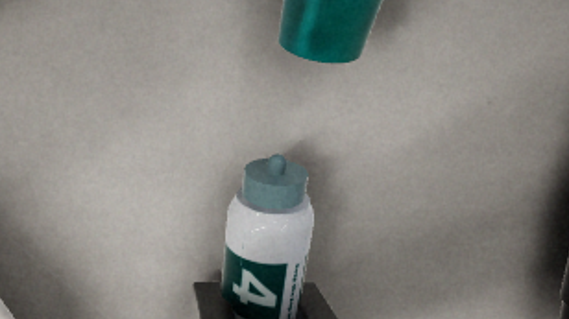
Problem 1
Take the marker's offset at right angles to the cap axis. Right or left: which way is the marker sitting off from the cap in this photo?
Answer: left
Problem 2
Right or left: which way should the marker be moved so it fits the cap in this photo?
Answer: right
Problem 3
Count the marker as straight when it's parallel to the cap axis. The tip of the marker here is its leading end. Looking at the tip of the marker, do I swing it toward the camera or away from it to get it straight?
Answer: Toward
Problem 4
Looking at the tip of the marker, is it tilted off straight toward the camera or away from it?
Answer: Away
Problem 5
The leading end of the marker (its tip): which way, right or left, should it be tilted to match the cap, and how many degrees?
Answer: Right, 6°
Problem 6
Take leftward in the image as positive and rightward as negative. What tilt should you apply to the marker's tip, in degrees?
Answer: -6°
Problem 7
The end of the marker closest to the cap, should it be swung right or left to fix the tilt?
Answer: It should be swung right.
